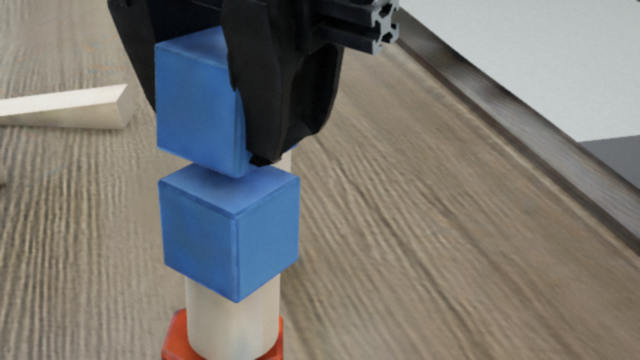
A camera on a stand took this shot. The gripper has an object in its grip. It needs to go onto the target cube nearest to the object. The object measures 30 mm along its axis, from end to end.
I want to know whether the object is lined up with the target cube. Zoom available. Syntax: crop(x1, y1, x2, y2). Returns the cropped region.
crop(70, 0, 320, 250)
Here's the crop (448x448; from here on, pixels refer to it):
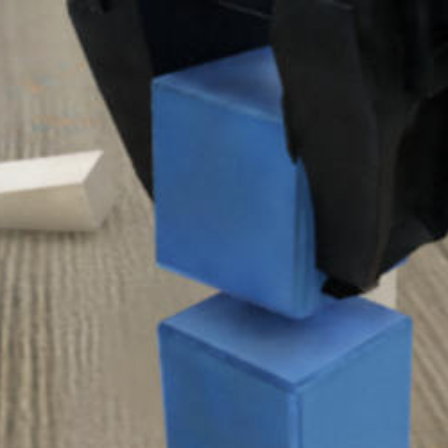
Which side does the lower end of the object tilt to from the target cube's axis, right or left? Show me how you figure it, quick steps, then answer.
Lower end at (284, 265)
10 mm back along its center line: (285, 206)
If it were straight, that would be at (282, 207)
The difference has a component of 3.2 px right
At about 6.51 px/mm, that's 3.2 / 6.51 = 0.5 mm
Its upper end leans asin(0.5 / 10) = 3° that way, so its lower end points left
So: Left
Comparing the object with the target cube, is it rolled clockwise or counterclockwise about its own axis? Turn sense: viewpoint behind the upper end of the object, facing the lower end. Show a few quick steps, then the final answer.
Across its lower end, its midline runs from (214, 240) to (358, 291)
Matched to the target cube, that would run from (219, 238) to (354, 294)
So it's rolled about 5° counterclockwise
So: Counterclockwise
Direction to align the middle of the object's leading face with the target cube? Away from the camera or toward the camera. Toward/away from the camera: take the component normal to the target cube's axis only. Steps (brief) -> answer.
Lower end at (284, 265), target cube at (285, 319)
Gap along the axis ≈ 5.4 mm
Pushed straight on, it lands at (285, 295)
Its miss has a component of 24.2 px away from the camera
Scale that way ≈ 3.05 px/mm
Offset = 24.2 / 3.05 = 7.9 mm
So: Toward
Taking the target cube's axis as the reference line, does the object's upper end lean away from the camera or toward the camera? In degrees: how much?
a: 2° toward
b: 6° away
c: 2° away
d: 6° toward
c
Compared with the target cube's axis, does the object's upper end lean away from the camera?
Yes
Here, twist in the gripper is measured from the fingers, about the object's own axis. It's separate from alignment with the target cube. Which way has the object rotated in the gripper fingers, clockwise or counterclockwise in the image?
Counterclockwise
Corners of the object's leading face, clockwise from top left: (151, 267), (271, 215), (411, 262), (300, 324)
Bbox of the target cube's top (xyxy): [151, 259, 417, 389]
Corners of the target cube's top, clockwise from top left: (151, 322), (278, 259), (417, 316), (294, 389)
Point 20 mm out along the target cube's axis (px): (282, 201)
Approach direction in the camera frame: [-0.04, 0.87, 0.49]
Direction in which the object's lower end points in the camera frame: [-0.08, 0.89, 0.45]
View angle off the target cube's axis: 61°
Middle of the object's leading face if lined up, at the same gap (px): (284, 288)
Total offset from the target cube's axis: 7.9 mm
